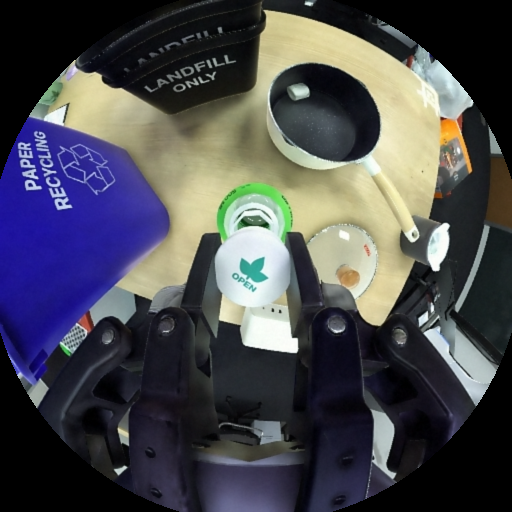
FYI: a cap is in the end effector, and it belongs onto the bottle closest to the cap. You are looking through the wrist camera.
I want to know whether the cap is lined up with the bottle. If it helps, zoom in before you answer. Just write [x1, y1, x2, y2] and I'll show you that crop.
[210, 180, 320, 290]
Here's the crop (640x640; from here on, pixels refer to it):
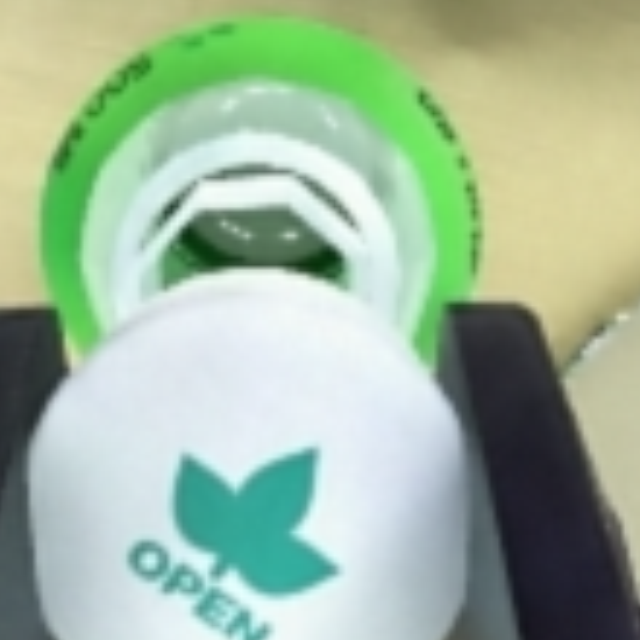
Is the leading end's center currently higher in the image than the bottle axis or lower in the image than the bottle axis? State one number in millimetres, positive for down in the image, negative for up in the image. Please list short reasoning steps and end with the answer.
Leading end at (254, 454), bottle at (250, 314)
Gap along the axis ≈ 18.2 mm
Pushed straight on, it lands at (259, 392)
Its miss has a component of 78.0 px down in the image
Scale that way ≈ 10.17 px/mm
Offset = 78.0 / 10.17 = 7.7 mm
Answer: 7.7
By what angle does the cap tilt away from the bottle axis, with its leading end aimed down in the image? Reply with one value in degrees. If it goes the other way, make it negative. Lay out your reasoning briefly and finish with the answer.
Leading end at (254, 454)
20 mm back along its center line: (247, 527)
If it were straight, that would be at (246, 561)
The difference has a component of 32.5 px up in the image
At about 14.59 px/mm, that's 32.5 / 14.59 = 2.2 mm
Its tail end leans asin(2.2 / 20) = 6° that way, so its leading end points down in the image
Answer: 6
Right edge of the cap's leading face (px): (439, 455)
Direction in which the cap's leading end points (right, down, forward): [0.01, -0.21, 0.98]
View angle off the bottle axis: 12°
